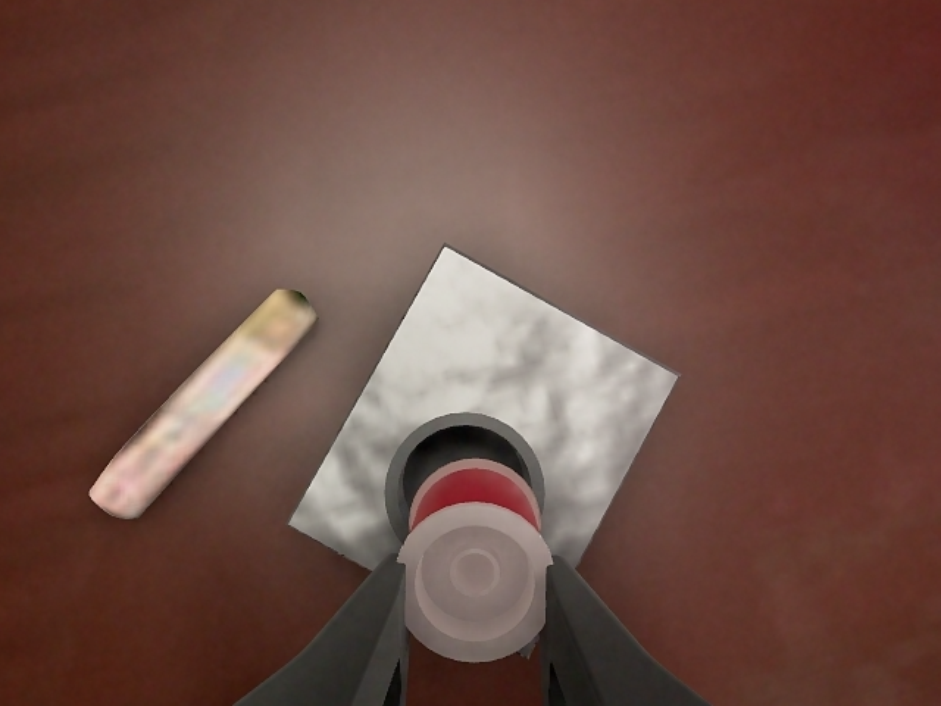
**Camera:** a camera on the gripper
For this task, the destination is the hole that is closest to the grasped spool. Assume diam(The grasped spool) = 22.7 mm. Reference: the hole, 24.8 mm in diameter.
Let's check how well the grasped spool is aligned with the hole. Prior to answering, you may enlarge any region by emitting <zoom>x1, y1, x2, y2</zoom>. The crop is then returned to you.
<zoom>320, 320, 670, 670</zoom>
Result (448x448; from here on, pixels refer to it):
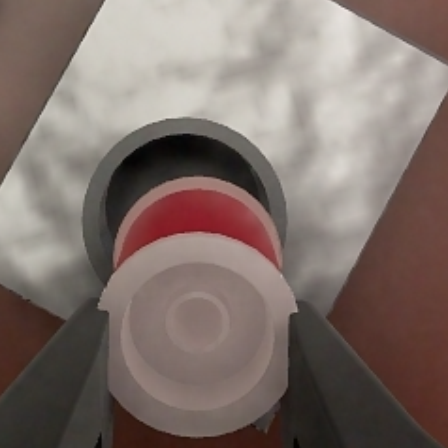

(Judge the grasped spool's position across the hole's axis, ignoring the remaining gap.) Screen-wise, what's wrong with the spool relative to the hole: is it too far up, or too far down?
It's too far down on the screen.

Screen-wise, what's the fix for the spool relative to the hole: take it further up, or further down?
Take it further up on the screen.

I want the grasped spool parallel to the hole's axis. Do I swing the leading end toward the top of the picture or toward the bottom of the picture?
down

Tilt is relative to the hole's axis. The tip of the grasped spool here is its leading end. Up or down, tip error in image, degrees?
Up 8°

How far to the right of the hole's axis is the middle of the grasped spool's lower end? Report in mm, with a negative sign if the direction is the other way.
2

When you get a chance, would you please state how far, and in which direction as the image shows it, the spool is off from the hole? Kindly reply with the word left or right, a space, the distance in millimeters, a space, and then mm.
right 2 mm

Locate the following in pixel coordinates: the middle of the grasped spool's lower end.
(197, 257)

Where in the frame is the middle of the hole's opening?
(184, 220)

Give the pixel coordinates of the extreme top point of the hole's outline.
(184, 133)

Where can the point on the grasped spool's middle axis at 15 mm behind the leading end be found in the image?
(197, 296)

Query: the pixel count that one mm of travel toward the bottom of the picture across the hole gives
7.0

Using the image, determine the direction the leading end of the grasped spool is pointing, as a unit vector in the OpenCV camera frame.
[0.01, -0.10, 1.00]

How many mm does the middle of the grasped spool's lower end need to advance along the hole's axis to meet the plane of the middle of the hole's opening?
Hard to tell when looking along the axis: probably 0 to 13 mm. A side view would settle it.

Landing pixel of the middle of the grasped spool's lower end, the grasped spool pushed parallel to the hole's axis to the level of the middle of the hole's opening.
(195, 247)
